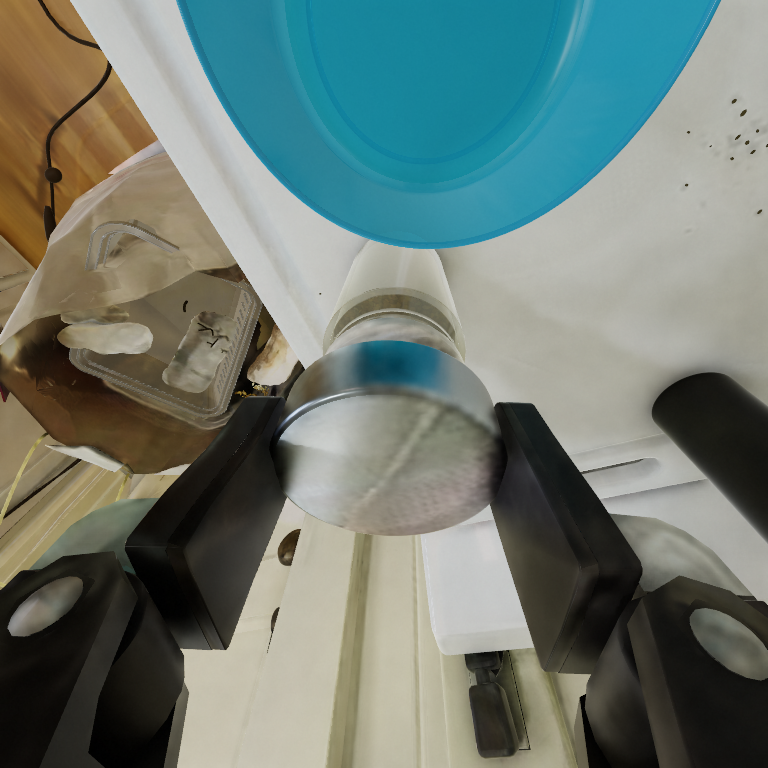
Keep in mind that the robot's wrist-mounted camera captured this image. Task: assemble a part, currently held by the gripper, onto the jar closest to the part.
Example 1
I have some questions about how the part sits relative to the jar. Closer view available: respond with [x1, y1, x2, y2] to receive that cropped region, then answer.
[250, 220, 550, 520]
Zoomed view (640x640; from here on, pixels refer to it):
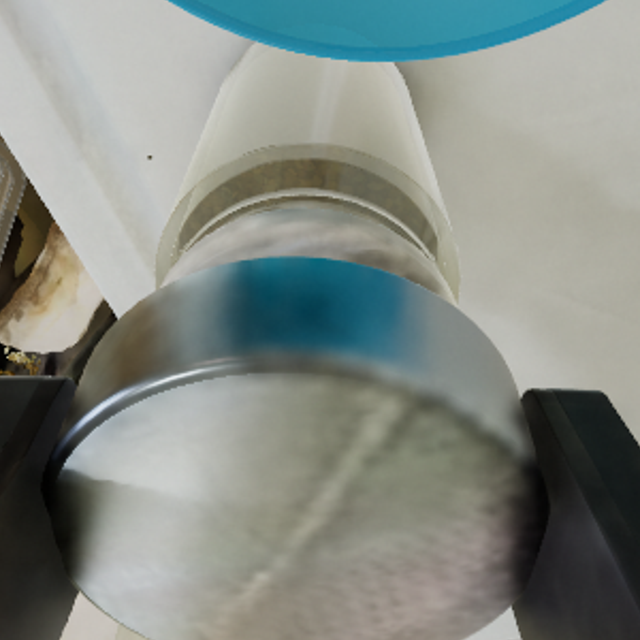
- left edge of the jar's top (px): x=140, y=369
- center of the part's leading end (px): x=296, y=438
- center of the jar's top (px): x=302, y=376
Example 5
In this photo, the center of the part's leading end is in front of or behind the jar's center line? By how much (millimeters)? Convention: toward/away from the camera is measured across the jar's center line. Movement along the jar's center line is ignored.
1.8 mm in front
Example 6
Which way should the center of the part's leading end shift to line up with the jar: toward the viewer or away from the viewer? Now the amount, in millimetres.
1.8 mm away
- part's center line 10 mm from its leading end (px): x=293, y=516
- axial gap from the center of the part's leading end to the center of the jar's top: 12.7 mm
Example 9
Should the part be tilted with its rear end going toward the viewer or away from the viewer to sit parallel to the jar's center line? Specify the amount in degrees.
4° toward
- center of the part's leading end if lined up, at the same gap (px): x=299, y=450
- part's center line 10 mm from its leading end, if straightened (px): x=293, y=511
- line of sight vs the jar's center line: 38°
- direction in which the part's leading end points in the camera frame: [0.05, -0.63, 0.77]
